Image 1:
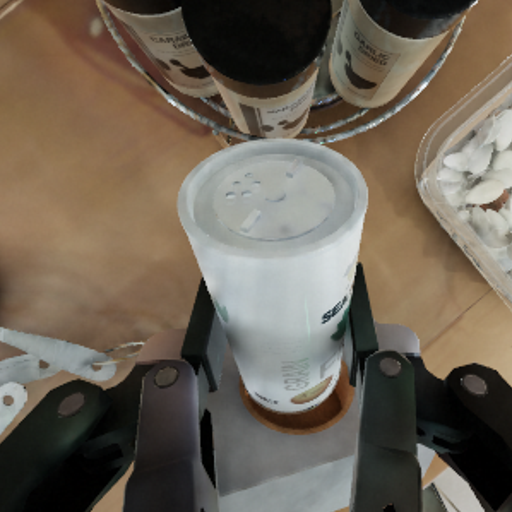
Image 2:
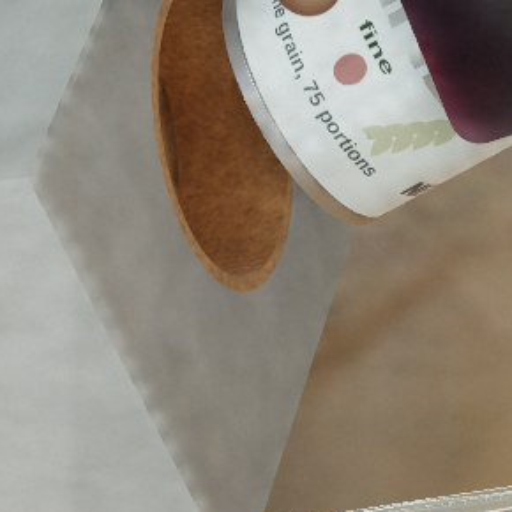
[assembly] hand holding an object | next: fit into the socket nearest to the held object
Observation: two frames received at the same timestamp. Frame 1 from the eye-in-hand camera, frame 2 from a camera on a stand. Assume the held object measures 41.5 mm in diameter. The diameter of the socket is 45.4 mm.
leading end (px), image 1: [290, 362]
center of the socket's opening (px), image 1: [297, 379]
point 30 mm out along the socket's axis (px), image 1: [304, 328]
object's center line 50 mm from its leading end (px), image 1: [284, 293]
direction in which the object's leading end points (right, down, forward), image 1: [-0.01, 0.66, 0.75]
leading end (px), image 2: [302, 102]
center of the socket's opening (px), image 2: [225, 126]
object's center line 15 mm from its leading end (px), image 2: [386, 55]
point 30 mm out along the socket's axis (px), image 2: [412, 97]
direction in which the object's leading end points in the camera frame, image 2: [-0.79, 0.42, 0.45]
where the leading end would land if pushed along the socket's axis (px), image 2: [232, 113]
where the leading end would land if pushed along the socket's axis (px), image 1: [288, 380]

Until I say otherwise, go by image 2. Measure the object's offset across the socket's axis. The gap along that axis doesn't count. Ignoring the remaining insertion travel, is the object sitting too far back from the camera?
Yes.

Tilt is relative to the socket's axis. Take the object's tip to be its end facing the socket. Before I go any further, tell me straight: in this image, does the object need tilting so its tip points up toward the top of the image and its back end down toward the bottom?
Yes
